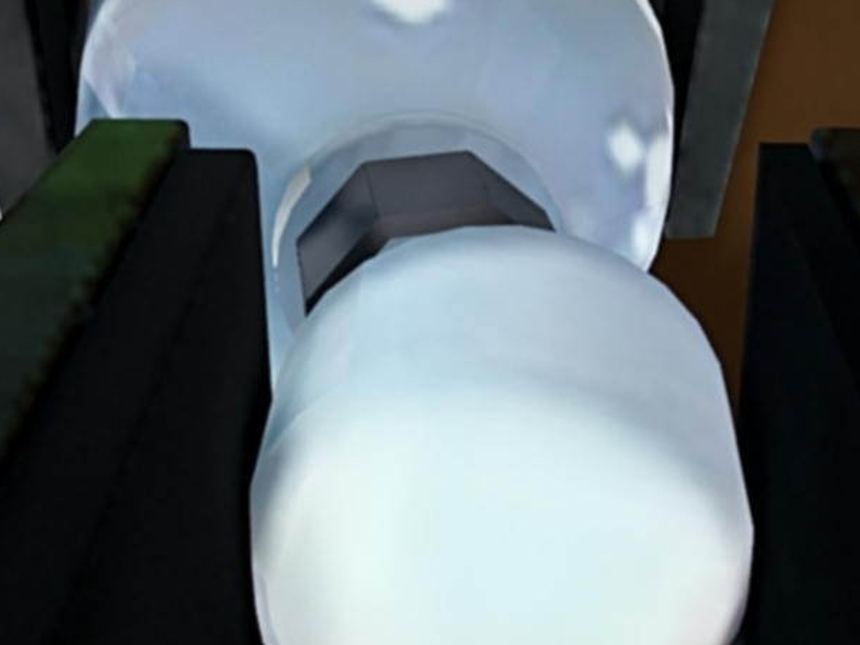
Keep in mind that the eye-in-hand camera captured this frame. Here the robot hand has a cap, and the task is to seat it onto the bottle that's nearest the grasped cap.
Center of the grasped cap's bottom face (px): (501, 434)
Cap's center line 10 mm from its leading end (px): (497, 555)
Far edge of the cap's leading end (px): (559, 611)
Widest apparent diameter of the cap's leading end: 456 px
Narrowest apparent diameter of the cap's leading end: 389 px
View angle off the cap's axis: 31°
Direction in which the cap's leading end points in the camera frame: [-0.01, -0.51, 0.86]
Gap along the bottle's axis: 20.3 mm
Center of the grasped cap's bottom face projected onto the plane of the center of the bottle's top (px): (441, 264)
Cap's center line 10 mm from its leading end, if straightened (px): (541, 548)
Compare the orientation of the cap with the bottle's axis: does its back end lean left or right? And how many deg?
Left, 11°
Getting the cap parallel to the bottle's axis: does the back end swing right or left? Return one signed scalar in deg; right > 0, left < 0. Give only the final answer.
11
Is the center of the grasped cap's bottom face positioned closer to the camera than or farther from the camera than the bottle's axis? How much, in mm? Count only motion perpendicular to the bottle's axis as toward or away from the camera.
Closer, 4.6 mm
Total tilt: 11°
